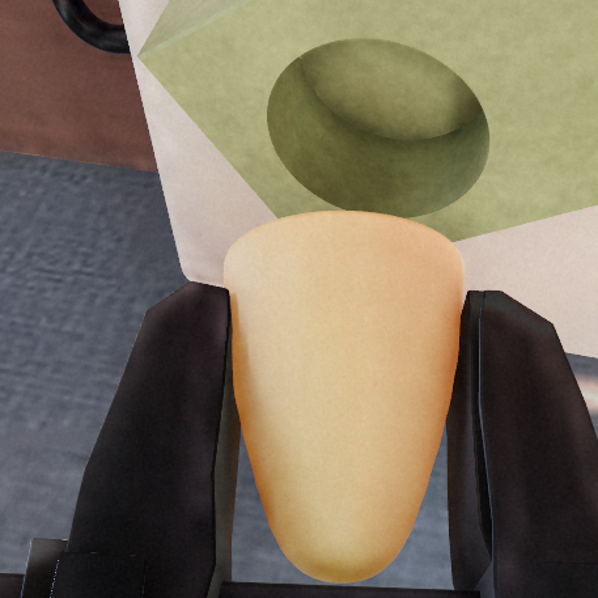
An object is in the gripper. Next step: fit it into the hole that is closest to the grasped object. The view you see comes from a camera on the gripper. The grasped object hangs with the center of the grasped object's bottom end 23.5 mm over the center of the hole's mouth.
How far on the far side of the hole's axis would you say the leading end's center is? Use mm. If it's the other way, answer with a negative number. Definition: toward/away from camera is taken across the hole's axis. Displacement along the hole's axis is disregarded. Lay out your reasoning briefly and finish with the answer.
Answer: Leading end at [343, 267], hole at [375, 138]
Gap along the axis ≈ 23.5 mm
Pushed straight in, it lands at [374, 158]
Its miss has a component of 19.3 px further from the camera
Scale that way ≈ 4.74 px/mm
Offset = 19.3 / 4.74 = 4.1 mm
=> 4.1
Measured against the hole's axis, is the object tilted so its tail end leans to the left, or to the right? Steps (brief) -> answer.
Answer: Leading end at [343, 267]
30 mm back along its center line: [340, 471]
If it were straight, that would be at [291, 447]
The difference has a component of 55.0 px to the right
At about 7.74 px/mm, that's 55.0 / 7.74 = 7.1 mm
Its tail end leans asin(7.1 / 30) = 14° that way, so its leading end points to the left
=> Right
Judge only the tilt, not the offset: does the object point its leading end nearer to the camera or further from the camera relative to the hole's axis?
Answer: Nearer
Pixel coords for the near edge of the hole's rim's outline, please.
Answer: [402, 44]
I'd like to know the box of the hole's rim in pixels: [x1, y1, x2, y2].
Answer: [267, 39, 489, 218]
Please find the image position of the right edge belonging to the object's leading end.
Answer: [460, 275]
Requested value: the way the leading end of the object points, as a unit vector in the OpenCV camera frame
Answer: [0.02, -0.93, 0.36]
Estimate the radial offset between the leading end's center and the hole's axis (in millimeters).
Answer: 4.2
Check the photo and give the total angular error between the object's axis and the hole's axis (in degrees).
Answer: 18
